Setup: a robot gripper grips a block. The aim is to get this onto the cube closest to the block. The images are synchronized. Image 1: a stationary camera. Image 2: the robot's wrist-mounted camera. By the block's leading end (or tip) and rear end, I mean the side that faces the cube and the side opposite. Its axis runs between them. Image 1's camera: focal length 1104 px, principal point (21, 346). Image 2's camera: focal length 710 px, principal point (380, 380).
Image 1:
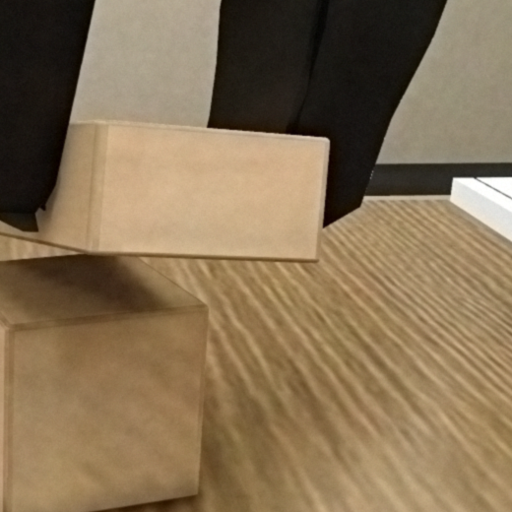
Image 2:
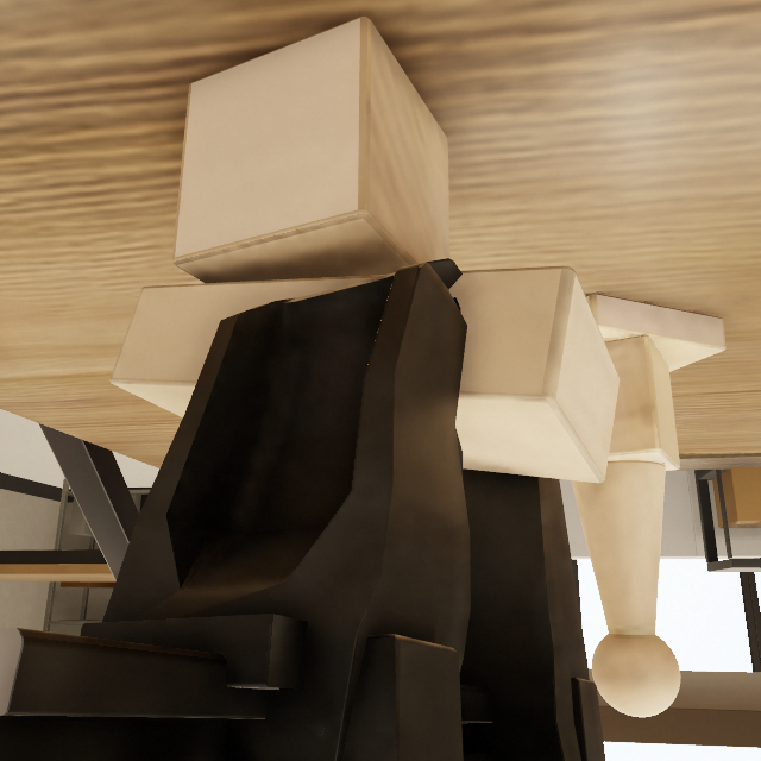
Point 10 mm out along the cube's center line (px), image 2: (316, 350)
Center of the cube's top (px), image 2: (318, 285)
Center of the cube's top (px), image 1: (74, 283)

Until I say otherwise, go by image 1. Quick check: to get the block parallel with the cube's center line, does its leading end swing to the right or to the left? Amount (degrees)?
Right, 3 degrees
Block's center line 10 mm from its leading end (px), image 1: (108, 165)
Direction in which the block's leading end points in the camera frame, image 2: [0.22, -0.92, 0.32]

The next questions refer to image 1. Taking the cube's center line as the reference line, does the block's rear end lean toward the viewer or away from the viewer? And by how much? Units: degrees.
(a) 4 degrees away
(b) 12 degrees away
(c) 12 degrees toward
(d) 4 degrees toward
b

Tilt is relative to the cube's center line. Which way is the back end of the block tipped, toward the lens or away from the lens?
Away from the lens
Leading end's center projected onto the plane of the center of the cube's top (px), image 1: (101, 301)
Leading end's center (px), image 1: (102, 240)
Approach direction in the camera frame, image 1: [0.01, 0.93, 0.35]

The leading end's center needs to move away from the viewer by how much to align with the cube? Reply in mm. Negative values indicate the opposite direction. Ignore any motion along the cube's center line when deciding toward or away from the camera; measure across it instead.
+8

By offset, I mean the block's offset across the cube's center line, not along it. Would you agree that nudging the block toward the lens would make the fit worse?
Yes

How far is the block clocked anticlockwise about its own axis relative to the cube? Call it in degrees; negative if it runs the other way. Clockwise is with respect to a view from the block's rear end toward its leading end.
+2
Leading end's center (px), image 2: (373, 330)

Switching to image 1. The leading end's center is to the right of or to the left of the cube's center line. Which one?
Right

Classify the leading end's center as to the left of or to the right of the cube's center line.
Right
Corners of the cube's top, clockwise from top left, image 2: (164, 264), (366, 212), (454, 303), (285, 334)
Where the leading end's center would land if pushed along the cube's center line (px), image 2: (373, 270)
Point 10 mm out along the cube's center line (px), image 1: (75, 215)

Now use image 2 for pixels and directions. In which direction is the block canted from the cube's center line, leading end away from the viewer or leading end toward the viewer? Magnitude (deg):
Away, 1 degree

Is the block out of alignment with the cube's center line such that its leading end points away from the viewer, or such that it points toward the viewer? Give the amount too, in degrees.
Away, 1 degree
